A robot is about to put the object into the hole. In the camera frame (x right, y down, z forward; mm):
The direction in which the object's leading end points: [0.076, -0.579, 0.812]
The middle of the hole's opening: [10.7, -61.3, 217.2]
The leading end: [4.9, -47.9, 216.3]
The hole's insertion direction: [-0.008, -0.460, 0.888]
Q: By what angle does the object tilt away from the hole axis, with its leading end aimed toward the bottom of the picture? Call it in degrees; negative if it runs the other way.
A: -8
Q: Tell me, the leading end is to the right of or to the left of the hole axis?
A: left
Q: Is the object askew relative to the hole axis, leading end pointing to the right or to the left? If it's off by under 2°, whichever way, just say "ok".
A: right
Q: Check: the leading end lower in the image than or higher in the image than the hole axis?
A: lower
